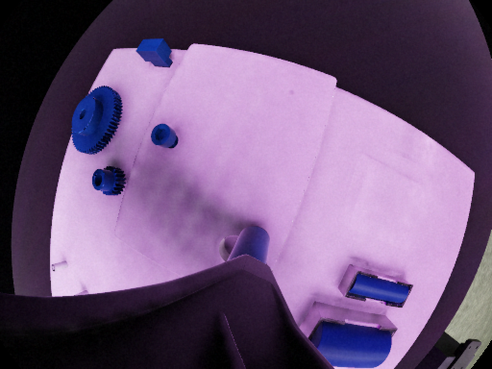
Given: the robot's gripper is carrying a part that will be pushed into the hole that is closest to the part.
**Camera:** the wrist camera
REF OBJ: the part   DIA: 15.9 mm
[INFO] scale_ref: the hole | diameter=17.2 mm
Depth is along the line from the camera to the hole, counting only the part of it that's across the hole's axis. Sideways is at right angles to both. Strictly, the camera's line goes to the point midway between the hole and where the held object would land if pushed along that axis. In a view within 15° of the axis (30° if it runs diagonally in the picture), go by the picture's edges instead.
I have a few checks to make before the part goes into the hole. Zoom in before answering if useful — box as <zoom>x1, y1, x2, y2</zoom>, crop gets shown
<zoom>180, 170, 300, 290</zoom>
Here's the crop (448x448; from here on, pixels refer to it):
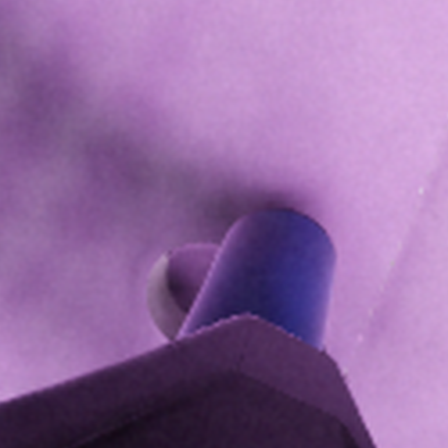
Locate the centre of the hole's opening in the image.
(202,298)
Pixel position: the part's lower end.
(279,258)
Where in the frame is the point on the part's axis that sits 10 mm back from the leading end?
(268,294)
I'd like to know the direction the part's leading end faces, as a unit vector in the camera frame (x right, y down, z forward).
[0.18, -0.21, 0.96]
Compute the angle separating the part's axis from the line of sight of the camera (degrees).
29
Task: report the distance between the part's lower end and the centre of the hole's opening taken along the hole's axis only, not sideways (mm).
5.9
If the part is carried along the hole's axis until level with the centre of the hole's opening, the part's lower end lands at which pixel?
(282,249)
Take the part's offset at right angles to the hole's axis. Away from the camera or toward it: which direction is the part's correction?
Away from the camera.
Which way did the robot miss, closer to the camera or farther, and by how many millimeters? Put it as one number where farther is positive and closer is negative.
-12.2 mm
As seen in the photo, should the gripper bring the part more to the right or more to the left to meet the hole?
It should bring it more to the left.
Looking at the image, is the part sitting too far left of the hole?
No
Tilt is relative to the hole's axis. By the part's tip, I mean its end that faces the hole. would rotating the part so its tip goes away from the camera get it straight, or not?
yes
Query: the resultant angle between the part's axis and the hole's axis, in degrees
16
